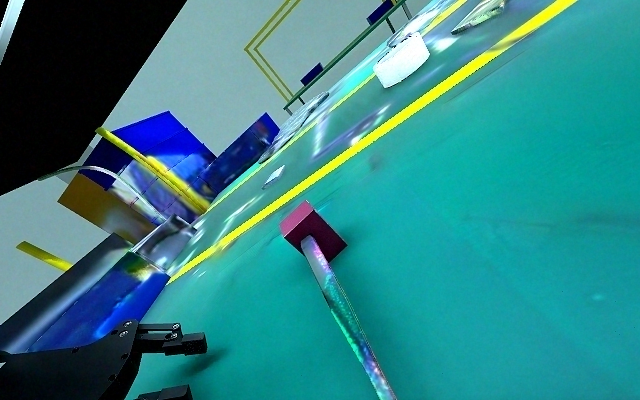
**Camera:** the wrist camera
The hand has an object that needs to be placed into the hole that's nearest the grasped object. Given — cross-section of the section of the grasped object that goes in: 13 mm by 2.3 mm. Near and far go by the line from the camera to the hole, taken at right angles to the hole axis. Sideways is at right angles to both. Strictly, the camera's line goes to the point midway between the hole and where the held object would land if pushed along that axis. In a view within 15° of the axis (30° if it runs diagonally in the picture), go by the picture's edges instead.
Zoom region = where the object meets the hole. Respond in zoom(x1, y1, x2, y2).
zoom(260, 180, 360, 280)
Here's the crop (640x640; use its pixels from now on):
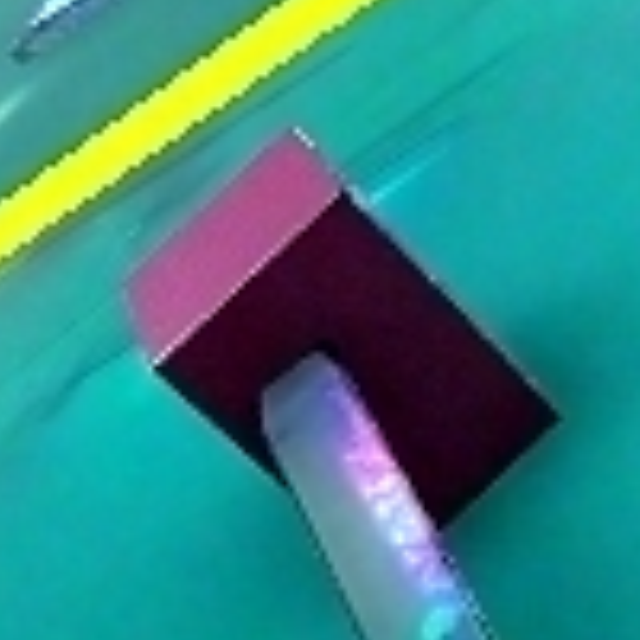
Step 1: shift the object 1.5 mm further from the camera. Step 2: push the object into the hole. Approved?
Not yet. Tilt the object's rear end 2° nearer to the camera, pivoting on its leading end. Turn it 6° anticlockwise, as seen from its rear end. Then make that move, and guide it straight in.
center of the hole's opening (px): (294,380)
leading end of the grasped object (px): (290,375)
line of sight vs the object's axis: 31°
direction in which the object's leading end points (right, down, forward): [-0.30, -0.32, 0.90]
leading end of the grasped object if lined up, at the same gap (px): (296,384)
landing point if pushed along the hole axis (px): (288,371)
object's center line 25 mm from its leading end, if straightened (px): (339,471)
